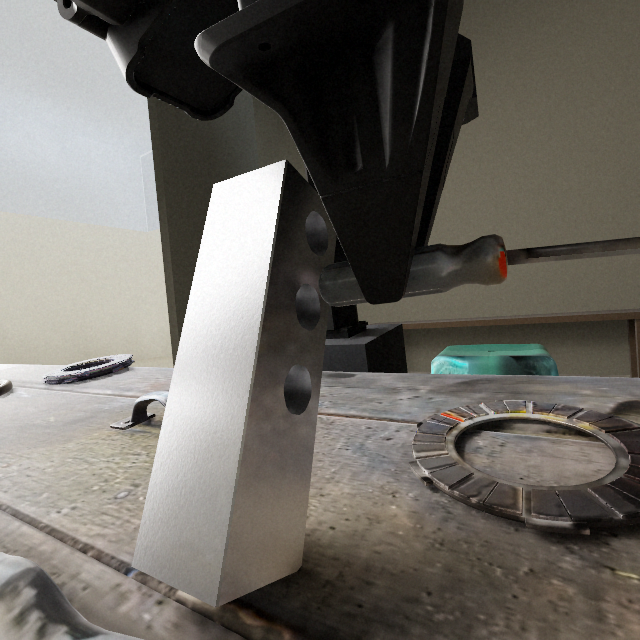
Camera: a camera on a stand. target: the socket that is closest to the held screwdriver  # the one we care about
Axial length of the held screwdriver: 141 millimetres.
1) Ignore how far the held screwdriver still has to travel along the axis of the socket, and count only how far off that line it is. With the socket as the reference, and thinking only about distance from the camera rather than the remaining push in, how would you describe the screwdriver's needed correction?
Closer to the camera

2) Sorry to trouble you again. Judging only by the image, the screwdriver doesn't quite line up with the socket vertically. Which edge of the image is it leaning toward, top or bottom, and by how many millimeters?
Top, 7 mm

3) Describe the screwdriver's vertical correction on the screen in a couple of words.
Move it down

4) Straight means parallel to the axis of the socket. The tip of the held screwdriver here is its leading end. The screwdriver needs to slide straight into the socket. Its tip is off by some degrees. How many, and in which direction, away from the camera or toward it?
6 degrees, toward the camera.

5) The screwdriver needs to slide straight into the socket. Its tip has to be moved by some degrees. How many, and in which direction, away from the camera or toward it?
6 degrees, away from the camera.

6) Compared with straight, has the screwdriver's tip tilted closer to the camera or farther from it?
Closer to the camera.
